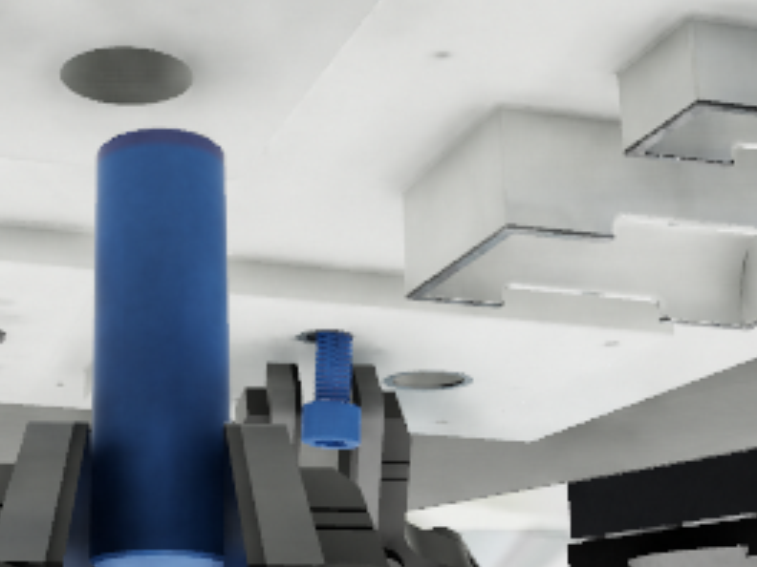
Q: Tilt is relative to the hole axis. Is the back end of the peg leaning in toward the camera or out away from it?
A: toward
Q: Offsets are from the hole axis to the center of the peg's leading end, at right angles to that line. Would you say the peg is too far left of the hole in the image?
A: No
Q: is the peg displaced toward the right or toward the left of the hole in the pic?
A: toward the right
